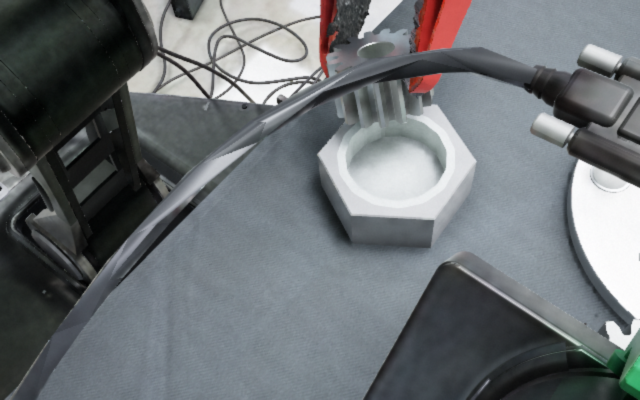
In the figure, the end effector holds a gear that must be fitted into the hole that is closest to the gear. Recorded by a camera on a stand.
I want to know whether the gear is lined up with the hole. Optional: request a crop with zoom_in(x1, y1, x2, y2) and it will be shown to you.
zoom_in(240, 20, 480, 260)
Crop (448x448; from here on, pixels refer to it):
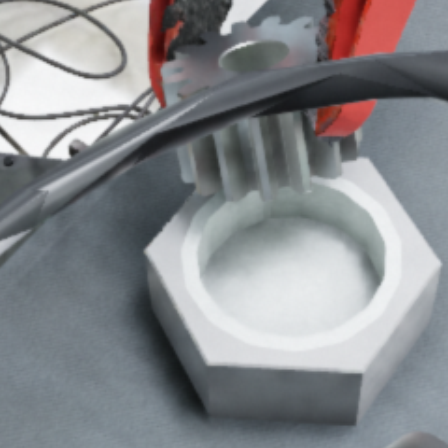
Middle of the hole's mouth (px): [291, 255]
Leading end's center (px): [270, 155]
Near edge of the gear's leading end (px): [262, 203]
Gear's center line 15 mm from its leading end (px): [260, 97]
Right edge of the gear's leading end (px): [362, 143]
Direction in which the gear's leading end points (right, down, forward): [0.20, 0.80, 0.57]
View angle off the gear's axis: 62°
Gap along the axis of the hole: 0.011 m
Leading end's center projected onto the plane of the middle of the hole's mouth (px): [270, 185]
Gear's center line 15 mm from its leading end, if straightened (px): [270, 113]

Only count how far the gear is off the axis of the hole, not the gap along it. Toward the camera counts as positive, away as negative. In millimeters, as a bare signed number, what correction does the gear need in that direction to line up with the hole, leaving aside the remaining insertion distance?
20

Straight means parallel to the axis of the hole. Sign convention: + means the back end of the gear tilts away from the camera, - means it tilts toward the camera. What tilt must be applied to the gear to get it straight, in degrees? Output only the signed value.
-23

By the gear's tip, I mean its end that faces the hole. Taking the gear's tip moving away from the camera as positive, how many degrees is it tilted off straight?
-23°

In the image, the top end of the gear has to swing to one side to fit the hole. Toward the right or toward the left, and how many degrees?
Toward the right, 9°

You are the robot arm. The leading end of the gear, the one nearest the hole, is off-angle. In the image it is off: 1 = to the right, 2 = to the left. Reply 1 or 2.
1
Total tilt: 25°
